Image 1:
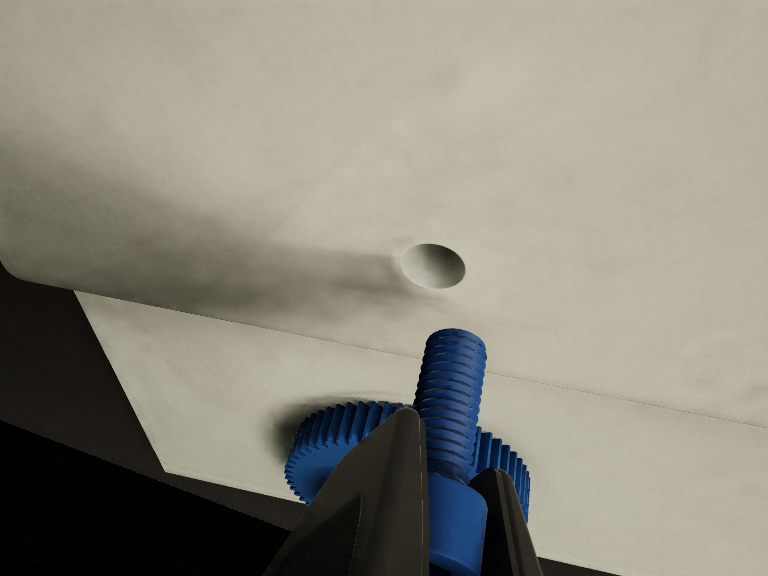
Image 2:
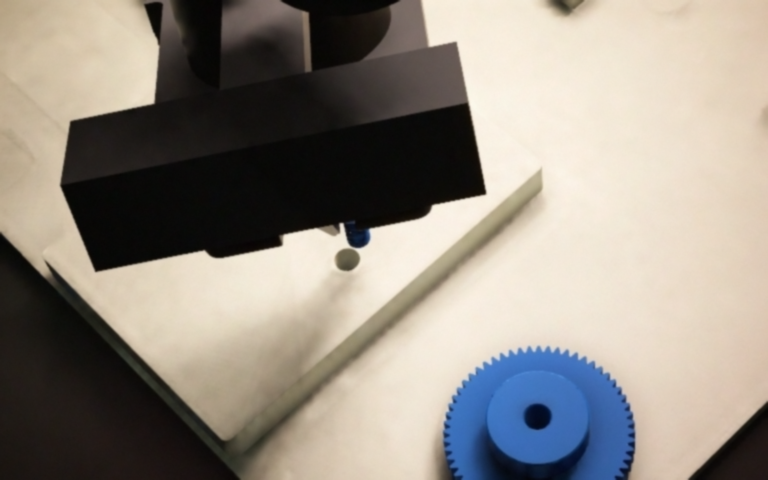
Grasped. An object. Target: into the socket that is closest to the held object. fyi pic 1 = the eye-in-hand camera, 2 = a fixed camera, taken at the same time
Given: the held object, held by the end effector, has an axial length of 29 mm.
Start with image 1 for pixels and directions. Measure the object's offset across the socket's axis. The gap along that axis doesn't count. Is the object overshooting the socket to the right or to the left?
right
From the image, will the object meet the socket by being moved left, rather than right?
Yes
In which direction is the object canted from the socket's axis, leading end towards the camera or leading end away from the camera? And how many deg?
2 deg towards
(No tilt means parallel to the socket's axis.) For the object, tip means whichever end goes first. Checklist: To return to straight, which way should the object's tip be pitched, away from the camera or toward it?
The tip should be pitched 2° away from the camera.
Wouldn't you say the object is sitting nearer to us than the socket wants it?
No
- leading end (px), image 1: (456, 347)
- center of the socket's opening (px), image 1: (432, 267)
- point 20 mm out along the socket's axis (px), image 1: (406, 386)
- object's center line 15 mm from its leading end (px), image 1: (438, 450)
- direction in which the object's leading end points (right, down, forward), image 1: [0.21, -0.76, 0.62]
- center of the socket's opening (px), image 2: (346, 259)
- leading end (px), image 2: (358, 238)
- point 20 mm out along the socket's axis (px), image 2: (338, 229)
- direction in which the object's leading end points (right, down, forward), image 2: [0.10, 0.49, 0.86]
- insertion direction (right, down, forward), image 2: [0.12, 0.51, 0.85]
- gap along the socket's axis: 10.8 mm
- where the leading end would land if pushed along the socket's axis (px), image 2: (362, 254)
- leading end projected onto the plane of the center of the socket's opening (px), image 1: (466, 286)
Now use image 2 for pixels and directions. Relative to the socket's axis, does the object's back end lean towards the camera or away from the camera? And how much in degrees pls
2 deg towards
